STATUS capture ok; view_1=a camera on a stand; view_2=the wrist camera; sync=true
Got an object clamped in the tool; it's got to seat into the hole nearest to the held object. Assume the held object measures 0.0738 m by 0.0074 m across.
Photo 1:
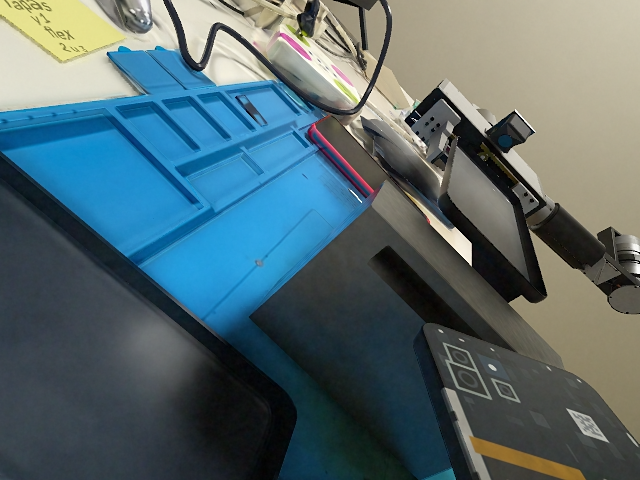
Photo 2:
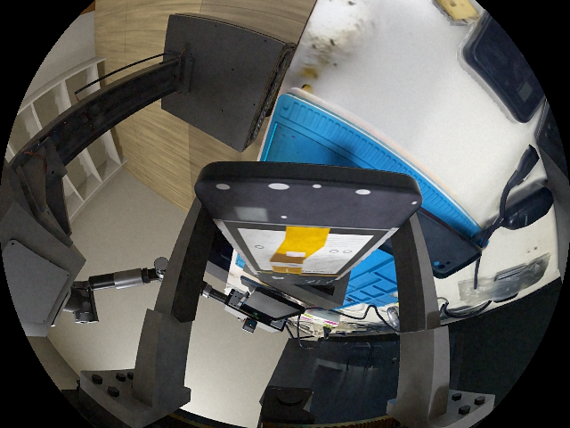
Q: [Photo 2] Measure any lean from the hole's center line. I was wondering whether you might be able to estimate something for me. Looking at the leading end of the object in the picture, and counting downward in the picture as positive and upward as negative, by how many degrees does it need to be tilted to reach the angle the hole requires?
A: +5°
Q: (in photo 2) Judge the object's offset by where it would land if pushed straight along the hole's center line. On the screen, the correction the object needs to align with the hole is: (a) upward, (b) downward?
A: (a) upward
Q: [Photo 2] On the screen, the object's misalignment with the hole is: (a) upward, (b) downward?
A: (b) downward
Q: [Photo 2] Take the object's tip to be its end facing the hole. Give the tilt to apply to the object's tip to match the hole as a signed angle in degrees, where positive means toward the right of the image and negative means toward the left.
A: -17°
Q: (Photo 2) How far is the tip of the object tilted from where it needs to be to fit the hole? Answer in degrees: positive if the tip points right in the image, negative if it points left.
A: +17°
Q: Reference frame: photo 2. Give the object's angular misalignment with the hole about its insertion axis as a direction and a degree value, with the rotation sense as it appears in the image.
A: anticlockwise 19 deg
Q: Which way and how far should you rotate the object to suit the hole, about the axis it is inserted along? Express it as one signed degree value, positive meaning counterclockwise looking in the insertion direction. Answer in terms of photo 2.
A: -19°
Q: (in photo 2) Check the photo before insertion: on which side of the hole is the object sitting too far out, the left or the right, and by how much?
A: The left, 19.3 mm
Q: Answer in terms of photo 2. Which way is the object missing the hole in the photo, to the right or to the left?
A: It's missing it to the left.
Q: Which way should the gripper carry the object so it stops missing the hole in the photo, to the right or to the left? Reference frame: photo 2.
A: It should carry it to the right.
